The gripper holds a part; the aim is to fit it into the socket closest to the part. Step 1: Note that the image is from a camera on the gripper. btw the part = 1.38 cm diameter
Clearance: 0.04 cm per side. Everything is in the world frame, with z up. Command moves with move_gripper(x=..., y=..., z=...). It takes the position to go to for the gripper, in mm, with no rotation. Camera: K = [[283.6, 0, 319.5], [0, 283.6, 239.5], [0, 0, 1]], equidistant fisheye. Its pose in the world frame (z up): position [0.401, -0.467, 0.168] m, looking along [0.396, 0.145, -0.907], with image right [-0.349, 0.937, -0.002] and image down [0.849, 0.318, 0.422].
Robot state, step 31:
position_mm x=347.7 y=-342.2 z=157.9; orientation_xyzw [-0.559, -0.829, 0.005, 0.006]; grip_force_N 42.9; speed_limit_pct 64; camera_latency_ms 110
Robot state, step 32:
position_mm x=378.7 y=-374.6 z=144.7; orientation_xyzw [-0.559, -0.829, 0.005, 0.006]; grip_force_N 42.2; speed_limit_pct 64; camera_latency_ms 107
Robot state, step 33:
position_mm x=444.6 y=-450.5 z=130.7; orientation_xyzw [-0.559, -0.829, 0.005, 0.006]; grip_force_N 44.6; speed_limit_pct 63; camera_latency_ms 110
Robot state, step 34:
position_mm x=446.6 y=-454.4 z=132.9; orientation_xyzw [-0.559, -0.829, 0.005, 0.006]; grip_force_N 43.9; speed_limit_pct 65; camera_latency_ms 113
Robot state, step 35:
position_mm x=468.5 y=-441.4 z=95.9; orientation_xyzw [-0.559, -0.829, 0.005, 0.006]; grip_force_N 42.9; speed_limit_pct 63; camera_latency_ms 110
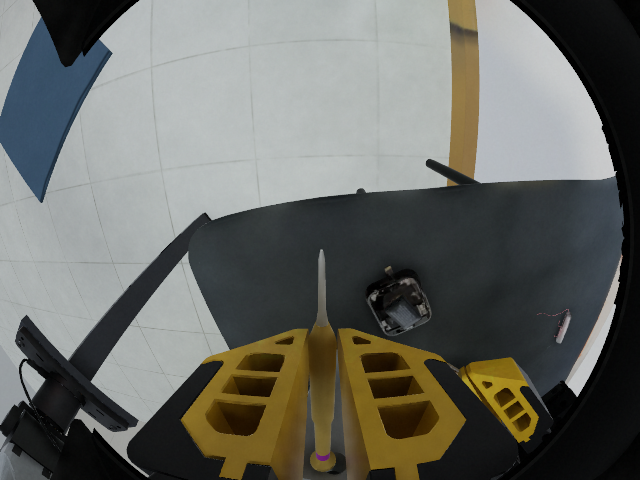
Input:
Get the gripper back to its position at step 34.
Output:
move_gripper(x=446.6, y=-454.4, z=132.9)

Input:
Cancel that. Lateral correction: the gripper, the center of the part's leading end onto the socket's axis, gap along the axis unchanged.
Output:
move_gripper(x=466.2, y=-435.4, z=95.7)

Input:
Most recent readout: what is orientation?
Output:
[-0.559, -0.829, 0.005, 0.006]
